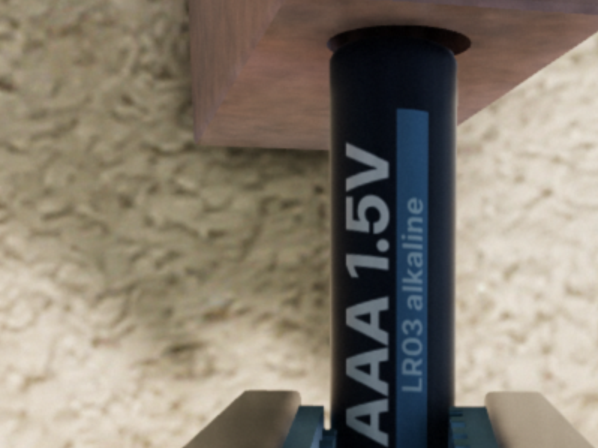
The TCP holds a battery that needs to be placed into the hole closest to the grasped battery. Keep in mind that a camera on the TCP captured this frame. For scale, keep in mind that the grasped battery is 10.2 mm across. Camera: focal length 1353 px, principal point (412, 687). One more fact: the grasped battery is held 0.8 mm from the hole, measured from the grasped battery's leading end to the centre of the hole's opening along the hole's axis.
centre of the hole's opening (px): (399, 44)
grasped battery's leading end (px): (393, 54)
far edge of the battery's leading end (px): (393, 77)
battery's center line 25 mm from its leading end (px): (392, 372)
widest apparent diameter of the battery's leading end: 128 px
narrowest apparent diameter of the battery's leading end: 47 px
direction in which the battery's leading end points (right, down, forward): [0.00, -1.00, -0.10]
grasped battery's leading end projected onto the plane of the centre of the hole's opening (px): (393, 44)
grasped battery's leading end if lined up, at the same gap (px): (399, 55)

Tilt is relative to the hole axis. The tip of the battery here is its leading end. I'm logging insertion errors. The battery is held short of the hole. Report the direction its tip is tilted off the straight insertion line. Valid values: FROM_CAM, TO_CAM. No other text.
FROM_CAM

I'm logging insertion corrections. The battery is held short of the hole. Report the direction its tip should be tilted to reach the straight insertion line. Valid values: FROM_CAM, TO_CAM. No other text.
TO_CAM

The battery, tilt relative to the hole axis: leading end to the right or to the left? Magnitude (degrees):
right, 0.8°

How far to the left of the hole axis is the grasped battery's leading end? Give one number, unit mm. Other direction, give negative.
0

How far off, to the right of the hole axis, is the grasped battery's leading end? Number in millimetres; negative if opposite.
0
